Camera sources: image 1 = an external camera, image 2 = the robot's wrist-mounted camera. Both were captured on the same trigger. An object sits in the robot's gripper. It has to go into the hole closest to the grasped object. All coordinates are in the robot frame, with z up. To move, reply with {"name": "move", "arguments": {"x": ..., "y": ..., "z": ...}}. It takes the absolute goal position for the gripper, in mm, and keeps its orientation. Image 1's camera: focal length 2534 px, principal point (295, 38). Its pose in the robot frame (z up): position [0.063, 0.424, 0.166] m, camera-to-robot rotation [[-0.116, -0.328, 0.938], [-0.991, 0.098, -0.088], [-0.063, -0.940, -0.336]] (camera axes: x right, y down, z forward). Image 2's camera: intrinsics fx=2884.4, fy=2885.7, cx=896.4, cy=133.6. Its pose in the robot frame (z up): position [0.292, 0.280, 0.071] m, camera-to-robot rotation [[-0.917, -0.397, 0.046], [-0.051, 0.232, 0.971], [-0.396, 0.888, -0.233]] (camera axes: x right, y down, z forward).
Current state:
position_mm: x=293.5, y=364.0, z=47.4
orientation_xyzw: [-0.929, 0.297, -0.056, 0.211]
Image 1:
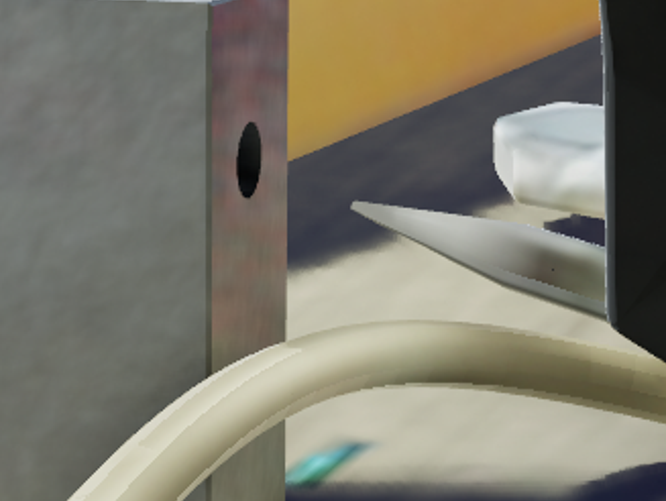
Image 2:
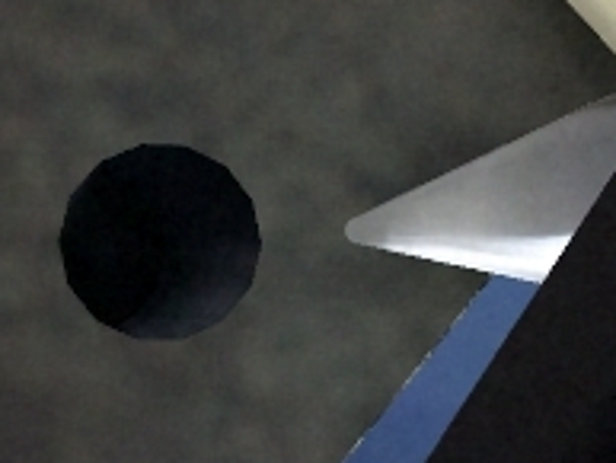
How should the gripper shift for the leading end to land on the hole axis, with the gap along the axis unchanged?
{"name": "move", "arguments": {"x": 297.7, "y": 362.1, "z": 50.0}}

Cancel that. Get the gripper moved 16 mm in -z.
{"name": "move", "arguments": {"x": 293.5, "y": 364.0, "z": 31.4}}
